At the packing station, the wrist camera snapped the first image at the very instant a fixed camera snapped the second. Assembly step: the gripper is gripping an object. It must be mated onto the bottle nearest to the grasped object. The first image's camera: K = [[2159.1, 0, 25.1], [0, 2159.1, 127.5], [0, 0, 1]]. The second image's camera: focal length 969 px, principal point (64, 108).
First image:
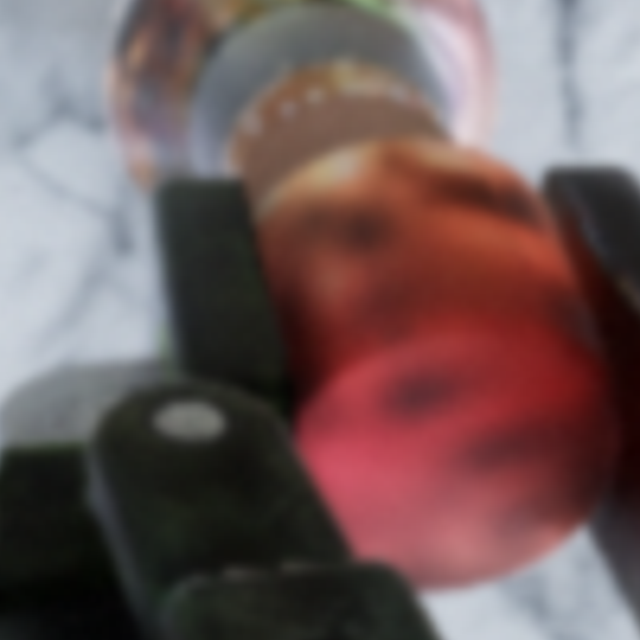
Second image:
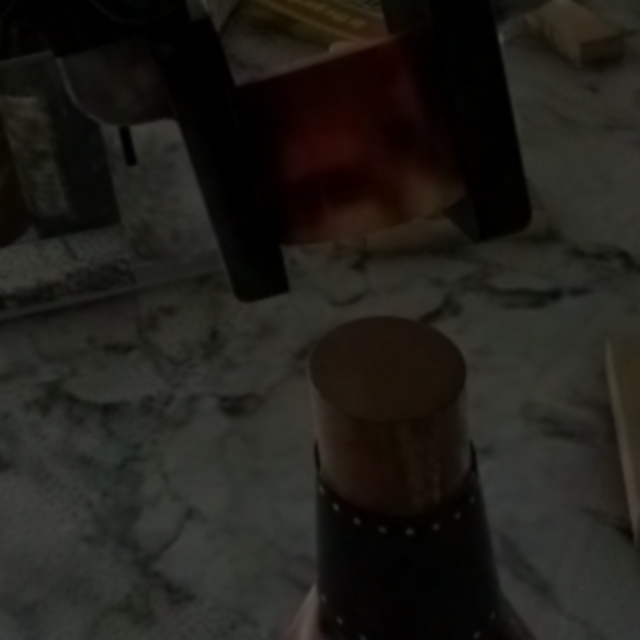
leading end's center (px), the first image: (391, 277)
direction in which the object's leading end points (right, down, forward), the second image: [0.30, 0.95, 0.02]
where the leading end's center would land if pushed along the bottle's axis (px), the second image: (380, 365)
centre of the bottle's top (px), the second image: (384, 365)
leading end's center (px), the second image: (365, 212)
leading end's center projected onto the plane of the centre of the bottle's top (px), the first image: (361, 211)
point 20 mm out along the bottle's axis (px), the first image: (376, 260)
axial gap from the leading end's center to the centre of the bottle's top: 26.0 mm
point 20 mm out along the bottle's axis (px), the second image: (373, 249)
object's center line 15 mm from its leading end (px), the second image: (330, 100)

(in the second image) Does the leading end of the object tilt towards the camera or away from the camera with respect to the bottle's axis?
towards

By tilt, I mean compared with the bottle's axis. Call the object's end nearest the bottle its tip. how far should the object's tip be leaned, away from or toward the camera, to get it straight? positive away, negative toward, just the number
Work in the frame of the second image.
+23°
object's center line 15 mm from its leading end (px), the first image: (430, 405)
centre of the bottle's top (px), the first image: (354, 211)

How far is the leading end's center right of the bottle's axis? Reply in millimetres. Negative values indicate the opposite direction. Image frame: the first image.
0.6

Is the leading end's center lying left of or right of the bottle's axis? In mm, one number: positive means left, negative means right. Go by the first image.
-0.6
